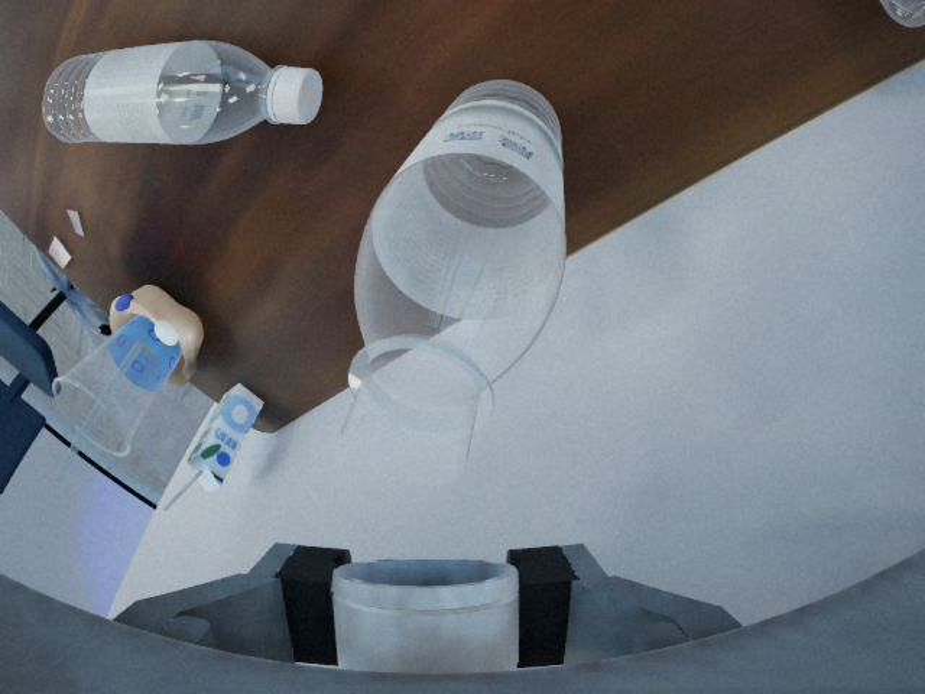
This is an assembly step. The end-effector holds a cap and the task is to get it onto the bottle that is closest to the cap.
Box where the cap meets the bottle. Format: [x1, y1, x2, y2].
[270, 164, 800, 694]
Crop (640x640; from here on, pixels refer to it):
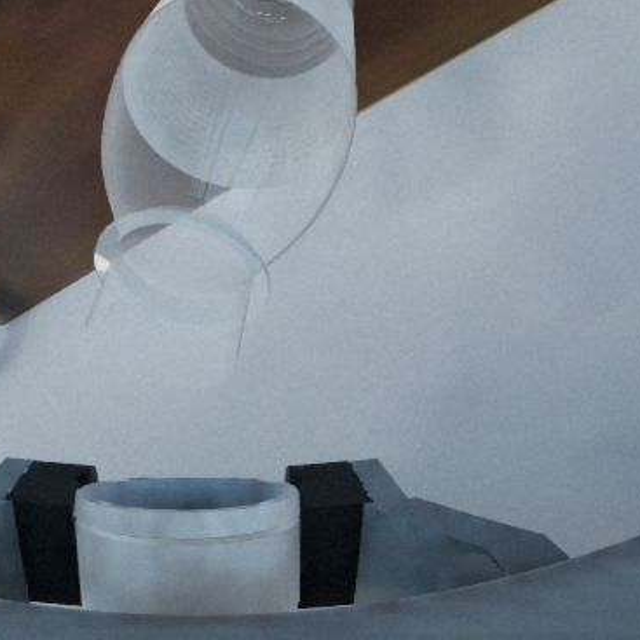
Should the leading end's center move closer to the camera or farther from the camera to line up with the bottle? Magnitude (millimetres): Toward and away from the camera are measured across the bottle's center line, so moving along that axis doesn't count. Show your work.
Leading end at (186, 491), bottle at (178, 283)
Gap along the axis ≈ 38.1 mm
Pushed straight on, it lands at (233, 283)
Its miss has a component of 13.7 px closer to the camera
Scale that way ≈ 3.38 px/mm
Offset = 13.7 / 3.38 = 4.1 mm
Answer: 4.1 mm farther
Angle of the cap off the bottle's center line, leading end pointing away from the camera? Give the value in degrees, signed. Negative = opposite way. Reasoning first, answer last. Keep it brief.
If it were straight, the cap would be seen about 74° from end-on
It's seen about 100° from end-on
Its tail end leans 100 - 74 = 26° farther from the camera, so its leading end points closer to the camera
Answer: -26
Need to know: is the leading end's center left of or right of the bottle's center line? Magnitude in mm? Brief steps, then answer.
Leading end at (186, 491), bottle at (178, 283)
Gap along the axis ≈ 38.1 mm
Pushed straight on, it lands at (233, 283)
Its miss has a component of 52.7 px right
Scale that way ≈ 5.58 px/mm
Offset = 52.7 / 5.58 = 9.4 mm
Answer: 9.4 mm right
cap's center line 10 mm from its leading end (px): (188, 557)
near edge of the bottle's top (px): (190, 223)
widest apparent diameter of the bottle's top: 180 px
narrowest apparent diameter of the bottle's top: 108 px
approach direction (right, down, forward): [0.17, -0.69, 0.70]
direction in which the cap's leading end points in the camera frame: [-0.02, -0.95, 0.32]
